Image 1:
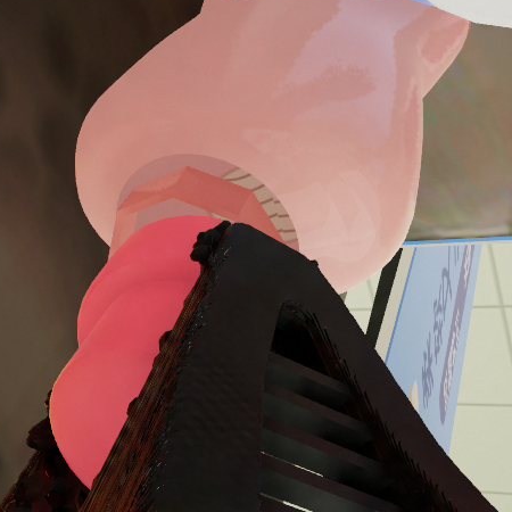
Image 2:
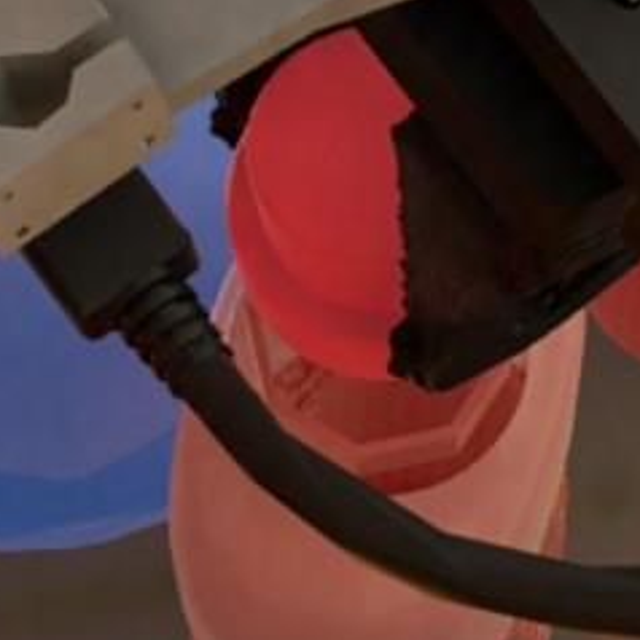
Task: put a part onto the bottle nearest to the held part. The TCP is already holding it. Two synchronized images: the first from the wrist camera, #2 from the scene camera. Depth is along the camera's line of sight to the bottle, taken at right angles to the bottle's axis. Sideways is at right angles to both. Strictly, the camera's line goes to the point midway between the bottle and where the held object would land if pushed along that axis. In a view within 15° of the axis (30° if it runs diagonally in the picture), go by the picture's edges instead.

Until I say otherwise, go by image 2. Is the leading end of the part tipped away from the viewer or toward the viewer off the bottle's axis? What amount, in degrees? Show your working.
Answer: Leading end at (394, 227)
20 mm back along its center line: (378, 164)
If it were straight, that would be at (394, 170)
The difference has a component of 6.9 px away from the viewer
At about 8.67 px/mm, that's 6.9 / 8.67 = 0.8 mm
Its tail end leans asin(0.8 / 20) = 2° that way, so its leading end points toward the viewer
Final answer: toward, 2°

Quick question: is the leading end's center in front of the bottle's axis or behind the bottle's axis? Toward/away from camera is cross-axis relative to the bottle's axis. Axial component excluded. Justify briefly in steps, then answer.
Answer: Image 2: leading end at (394, 227), bottle at (378, 330)
Image 1: leading end at (211, 320), bottle at (187, 267)
Let g be the gap along the axis, d the offset away from image 2's camera, and s the offset to the right in image 2
s ≈ 1.7 mm
In image 2 it looks 11.5 mm out along the axis: 0.29 g + 0.96 d = 11.5
In image 1 it looks 5.1 mm out along the axis: 0.68 g - 0.5 d + 0.53 s = 5.1
Solving: g = 12.3 mm, d = 8.3 mm
Final answer: behind

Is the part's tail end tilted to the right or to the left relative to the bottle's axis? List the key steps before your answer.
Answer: Leading end at (394, 227)
20 mm back along its center line: (378, 164)
If it were straight, that would be at (394, 170)
The difference has a component of 16.6 px to the left
At about 9.19 px/mm, that's 16.6 / 9.19 = 1.8 mm
Its tail end leans asin(1.8 / 20) = 5° that way, so its leading end points to the right
Final answer: left

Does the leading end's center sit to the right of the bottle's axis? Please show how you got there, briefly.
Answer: Leading end at (394, 227), bottle at (378, 330)
Gap along the axis ≈ 12.3 mm
Pushed straight on, it lands at (393, 261)
Its miss has a component of 14.7 px to the right
Scale that way ≈ 8.8 px/mm
Offset = 14.7 / 8.8 = 1.7 mm
Final answer: yes
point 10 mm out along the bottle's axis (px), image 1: (166, 305)
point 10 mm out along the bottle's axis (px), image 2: (378, 304)
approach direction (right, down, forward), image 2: [0.00, 0.34, 0.94]
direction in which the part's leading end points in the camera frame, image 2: [0.09, 0.38, 0.92]
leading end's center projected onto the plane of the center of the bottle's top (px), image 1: (234, 271)
